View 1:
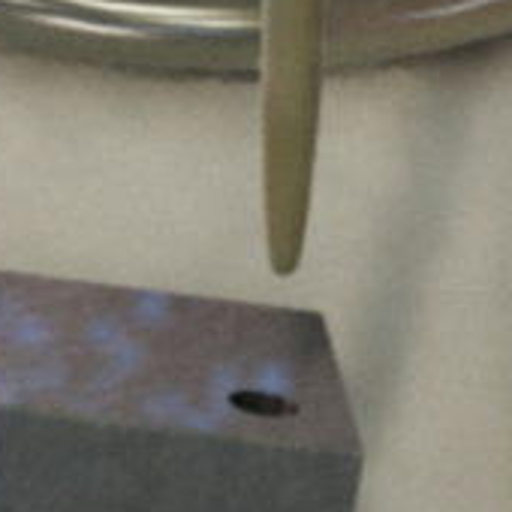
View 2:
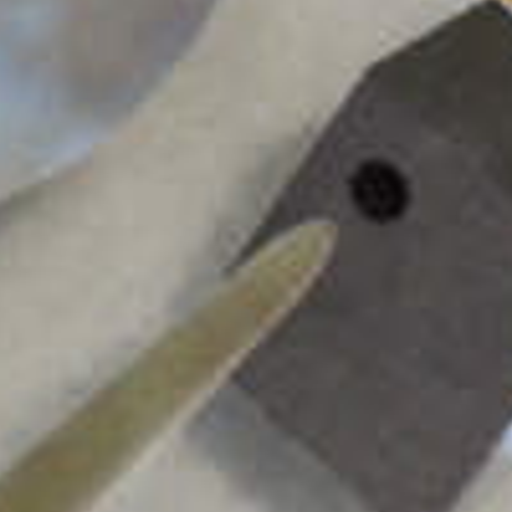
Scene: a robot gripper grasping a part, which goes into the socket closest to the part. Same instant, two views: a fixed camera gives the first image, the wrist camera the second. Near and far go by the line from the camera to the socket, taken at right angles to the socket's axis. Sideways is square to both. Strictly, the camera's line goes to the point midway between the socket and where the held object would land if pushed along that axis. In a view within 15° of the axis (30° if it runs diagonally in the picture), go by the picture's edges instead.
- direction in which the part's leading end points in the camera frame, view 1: [-0.04, 0.80, 0.59]
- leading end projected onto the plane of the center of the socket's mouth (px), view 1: (259, 404)
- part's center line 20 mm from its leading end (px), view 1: (291, 83)
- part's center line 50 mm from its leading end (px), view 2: (214, 336)
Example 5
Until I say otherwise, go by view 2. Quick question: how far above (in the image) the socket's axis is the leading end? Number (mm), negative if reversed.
-0.2
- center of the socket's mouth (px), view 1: (263, 403)
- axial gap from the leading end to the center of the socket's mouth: 12.4 mm
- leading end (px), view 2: (323, 231)
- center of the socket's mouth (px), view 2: (379, 191)
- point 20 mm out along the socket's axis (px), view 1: (301, 187)
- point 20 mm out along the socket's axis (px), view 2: (279, 257)
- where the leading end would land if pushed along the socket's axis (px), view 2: (383, 192)
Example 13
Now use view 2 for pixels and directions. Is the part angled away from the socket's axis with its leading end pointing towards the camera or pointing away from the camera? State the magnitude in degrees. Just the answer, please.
away, 20°
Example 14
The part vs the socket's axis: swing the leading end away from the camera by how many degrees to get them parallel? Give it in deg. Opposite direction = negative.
-20
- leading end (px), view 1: (283, 271)
